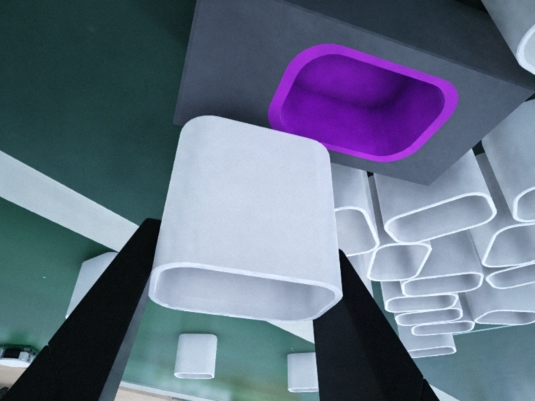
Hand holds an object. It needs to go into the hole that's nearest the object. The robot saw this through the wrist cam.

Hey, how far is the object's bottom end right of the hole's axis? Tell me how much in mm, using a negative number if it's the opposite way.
-32.6
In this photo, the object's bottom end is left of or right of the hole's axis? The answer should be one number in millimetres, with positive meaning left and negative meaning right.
32.6
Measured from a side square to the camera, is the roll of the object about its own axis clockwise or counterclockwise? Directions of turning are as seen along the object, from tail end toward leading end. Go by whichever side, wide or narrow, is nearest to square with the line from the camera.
clockwise
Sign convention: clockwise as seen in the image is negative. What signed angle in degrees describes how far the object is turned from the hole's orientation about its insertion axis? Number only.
2
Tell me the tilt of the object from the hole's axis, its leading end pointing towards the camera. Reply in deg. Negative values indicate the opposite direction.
0
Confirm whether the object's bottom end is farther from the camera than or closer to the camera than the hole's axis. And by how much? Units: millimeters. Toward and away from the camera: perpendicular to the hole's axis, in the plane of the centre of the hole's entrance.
0.5 mm farther
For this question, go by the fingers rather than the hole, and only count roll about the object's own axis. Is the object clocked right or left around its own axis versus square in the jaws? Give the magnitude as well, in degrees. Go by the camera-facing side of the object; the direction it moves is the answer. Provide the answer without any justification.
1° right
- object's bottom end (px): (252, 159)
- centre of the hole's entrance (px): (360, 112)
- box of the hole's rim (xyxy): [279, 54, 443, 156]
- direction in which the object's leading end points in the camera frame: [0.02, -0.82, 0.58]
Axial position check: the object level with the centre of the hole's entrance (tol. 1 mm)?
no
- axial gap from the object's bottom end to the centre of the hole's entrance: 14.8 mm
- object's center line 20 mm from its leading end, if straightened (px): (250, 217)
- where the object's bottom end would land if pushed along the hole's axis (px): (254, 123)
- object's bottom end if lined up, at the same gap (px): (367, 148)
